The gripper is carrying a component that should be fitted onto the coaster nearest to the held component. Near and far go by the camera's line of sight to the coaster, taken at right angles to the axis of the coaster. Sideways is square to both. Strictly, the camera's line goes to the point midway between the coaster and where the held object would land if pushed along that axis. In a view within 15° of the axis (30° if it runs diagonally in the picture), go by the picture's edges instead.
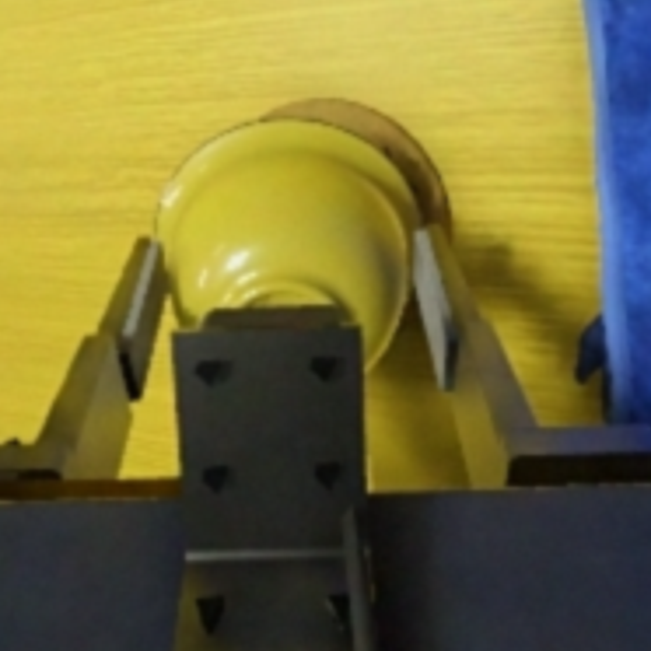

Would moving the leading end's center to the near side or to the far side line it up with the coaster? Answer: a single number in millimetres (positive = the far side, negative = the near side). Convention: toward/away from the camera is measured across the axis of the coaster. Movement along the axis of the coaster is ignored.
-0.9
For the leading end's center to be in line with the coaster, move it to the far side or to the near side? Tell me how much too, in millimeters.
near side, 0.9 mm
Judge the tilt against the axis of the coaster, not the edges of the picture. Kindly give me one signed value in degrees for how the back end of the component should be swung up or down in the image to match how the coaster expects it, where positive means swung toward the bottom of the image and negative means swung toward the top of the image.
-22°
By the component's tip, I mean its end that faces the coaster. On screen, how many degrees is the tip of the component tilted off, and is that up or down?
22°, up
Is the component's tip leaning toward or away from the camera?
It's leaning away from the camera.
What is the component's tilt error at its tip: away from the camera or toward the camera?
The tip is off by 16° away from the camera.
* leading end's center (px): (288, 247)
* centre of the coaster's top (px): (322, 227)
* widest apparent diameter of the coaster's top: 257 px
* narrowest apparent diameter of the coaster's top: 229 px
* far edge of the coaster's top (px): (232, 281)
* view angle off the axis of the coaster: 27 degrees
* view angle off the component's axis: 26 degrees
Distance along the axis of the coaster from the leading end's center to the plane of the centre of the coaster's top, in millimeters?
Unclear at this size: probably 12 to 38 mm. A closer look would help.
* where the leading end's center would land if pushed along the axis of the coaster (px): (320, 228)
